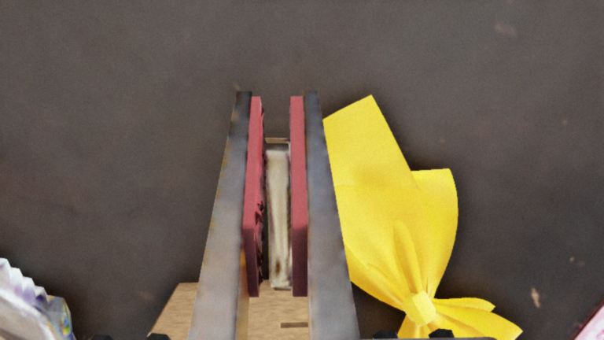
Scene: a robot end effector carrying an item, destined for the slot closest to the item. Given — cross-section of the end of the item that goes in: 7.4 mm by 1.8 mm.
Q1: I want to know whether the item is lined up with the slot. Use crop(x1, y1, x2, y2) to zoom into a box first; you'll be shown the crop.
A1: crop(170, 160, 350, 340)
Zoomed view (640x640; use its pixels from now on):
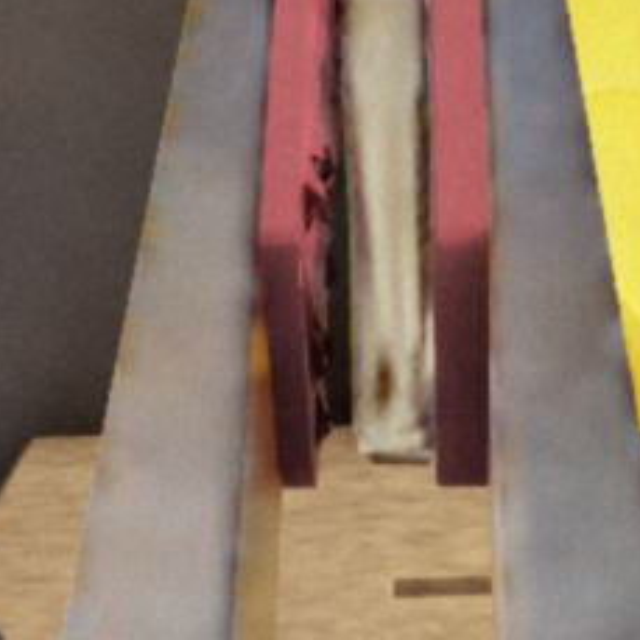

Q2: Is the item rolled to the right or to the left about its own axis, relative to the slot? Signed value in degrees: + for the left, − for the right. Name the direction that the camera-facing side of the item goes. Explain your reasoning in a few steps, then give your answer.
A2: Across its leading end, its midline runs from (361, 460) to (439, 463)
Matched to the slot, that would run from (361, 462) to (439, 461)
So it's rolled about 6° to the left
Final answer: 6

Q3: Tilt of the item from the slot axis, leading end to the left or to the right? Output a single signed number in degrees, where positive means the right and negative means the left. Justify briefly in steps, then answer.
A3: Leading end at (400, 461)
30 mm back along its center line: (388, 127)
If it were straight, that would be at (384, 85)
The difference has a component of 4.1 px to the right
At about 13.43 px/mm, that's 4.1 / 13.43 = 0.3 mm
Its rear end leans asin(0.3 / 30) = 1° that way, so its leading end points to the left
Final answer: -1

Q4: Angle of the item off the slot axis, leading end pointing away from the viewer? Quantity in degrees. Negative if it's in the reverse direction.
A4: 18

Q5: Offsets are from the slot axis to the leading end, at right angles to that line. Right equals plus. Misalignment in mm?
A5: -3.2 mm

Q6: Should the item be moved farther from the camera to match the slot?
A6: No

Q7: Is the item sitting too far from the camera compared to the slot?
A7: Yes

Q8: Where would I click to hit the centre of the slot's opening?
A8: (448, 586)

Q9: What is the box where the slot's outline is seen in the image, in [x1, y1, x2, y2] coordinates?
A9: [387, 575, 509, 597]

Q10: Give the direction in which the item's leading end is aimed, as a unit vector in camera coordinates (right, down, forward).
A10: [0.01, 0.89, 0.45]

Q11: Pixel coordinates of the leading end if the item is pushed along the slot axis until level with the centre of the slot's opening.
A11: (404, 538)
